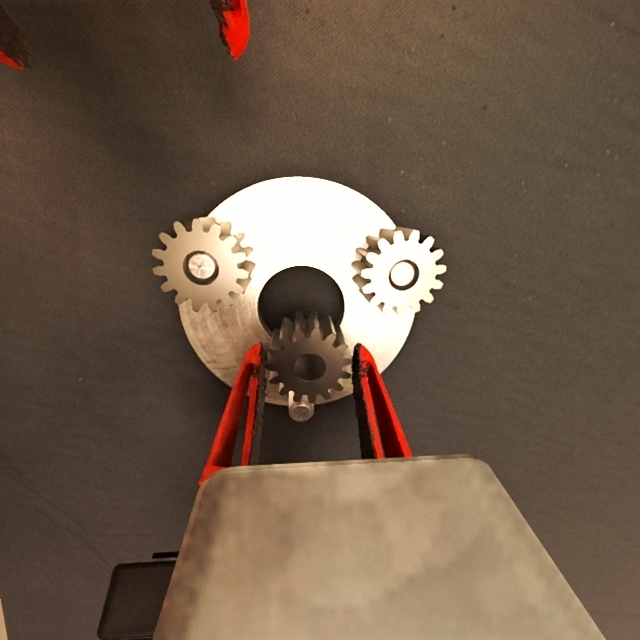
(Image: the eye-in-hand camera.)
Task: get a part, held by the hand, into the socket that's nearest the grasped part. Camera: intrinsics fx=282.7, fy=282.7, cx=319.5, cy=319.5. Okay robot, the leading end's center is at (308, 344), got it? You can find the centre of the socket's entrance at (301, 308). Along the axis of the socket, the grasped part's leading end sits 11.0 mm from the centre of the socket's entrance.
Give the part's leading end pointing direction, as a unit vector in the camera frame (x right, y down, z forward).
[-0.07, -0.36, 0.93]
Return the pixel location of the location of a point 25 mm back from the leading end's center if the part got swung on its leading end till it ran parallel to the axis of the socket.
(310, 367)
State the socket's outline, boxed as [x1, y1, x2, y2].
[257, 265, 344, 347]
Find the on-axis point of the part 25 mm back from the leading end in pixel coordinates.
(309, 367)
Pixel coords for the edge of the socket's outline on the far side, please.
(306, 347)
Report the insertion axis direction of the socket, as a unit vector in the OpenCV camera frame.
[-0.09, -0.36, 0.93]
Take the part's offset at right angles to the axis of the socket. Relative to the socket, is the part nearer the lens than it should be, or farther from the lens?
Farther
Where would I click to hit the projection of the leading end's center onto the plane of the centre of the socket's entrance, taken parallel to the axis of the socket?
(307, 336)
